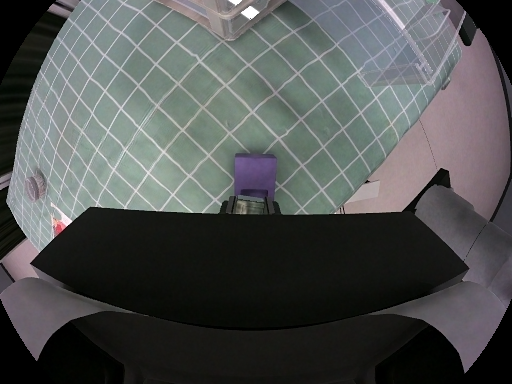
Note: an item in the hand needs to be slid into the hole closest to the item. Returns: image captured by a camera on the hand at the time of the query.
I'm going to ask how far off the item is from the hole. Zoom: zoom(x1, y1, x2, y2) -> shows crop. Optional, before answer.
zoom(200, 140, 300, 240)
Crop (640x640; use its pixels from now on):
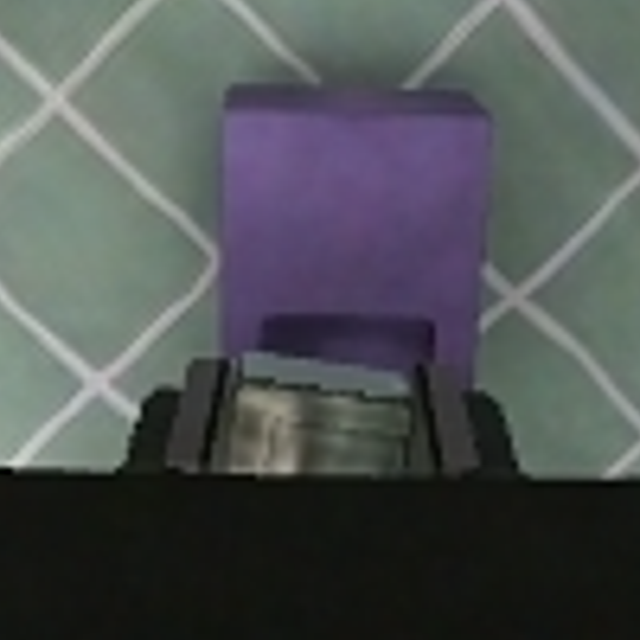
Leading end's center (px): (312, 418)
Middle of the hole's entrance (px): (345, 376)
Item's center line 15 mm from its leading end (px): (315, 445)
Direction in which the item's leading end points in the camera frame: [-0.07, -0.24, 0.97]

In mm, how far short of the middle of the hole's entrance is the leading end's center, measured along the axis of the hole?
Can't tell exactly from this far: roughly 0 to 24 mm. A closer look would help.
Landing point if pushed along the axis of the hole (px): (310, 393)

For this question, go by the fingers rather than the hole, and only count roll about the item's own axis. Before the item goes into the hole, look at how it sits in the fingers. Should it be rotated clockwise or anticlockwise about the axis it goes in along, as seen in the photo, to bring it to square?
It should be rotated anticlockwise.

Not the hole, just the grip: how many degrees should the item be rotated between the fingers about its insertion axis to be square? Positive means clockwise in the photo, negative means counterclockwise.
-8°

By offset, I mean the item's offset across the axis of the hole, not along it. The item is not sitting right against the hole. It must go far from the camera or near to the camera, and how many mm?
Near to the camera, by 2.7 mm.

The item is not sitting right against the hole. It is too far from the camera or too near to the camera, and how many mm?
Too far from the camera, by 2.7 mm.

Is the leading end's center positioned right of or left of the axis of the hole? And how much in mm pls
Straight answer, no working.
Left, 6.9 mm

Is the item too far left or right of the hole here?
left

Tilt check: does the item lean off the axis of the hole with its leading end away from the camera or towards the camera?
Away

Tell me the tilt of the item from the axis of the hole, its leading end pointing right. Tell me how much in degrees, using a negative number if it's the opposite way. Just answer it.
-1

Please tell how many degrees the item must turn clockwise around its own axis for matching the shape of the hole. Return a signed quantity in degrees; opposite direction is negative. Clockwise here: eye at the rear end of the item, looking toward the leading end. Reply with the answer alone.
-8

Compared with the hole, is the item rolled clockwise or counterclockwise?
Clockwise
